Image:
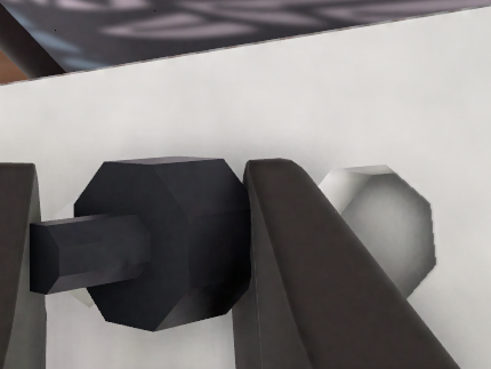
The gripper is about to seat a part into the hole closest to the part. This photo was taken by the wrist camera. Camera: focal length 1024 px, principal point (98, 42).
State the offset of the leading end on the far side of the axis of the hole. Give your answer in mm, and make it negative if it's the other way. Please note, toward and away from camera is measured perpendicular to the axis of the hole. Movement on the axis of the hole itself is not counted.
+2.3

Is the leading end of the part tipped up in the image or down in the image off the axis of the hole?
up

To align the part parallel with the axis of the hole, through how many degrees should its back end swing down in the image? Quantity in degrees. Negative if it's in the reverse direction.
-6

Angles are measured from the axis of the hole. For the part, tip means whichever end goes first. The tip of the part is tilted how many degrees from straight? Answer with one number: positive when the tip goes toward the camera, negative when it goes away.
+11°

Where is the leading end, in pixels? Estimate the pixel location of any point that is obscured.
(210, 231)

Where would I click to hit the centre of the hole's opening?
(364, 236)

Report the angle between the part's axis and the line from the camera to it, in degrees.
41

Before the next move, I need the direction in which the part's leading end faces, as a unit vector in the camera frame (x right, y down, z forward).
[0.73, 0.02, 0.68]

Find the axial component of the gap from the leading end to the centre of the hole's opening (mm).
19.9

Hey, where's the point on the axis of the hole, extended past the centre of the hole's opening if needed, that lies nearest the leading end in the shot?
(242, 234)

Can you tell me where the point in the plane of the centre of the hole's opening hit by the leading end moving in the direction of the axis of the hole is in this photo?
(336, 233)
